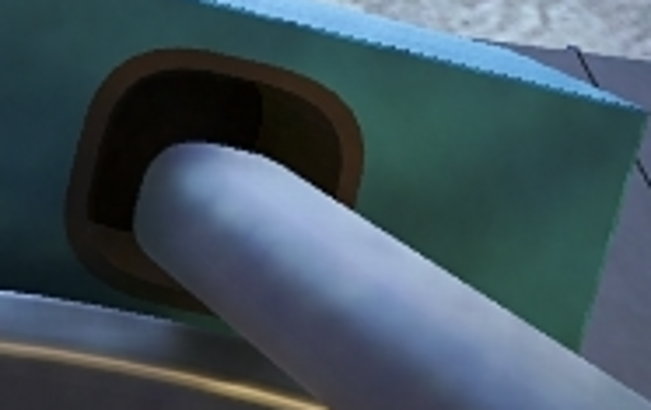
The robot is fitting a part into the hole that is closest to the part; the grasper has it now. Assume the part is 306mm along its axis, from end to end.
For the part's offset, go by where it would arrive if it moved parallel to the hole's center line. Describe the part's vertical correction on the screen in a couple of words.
Move it up

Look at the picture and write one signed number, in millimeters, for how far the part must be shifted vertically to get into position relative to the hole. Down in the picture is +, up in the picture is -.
-1.5 mm
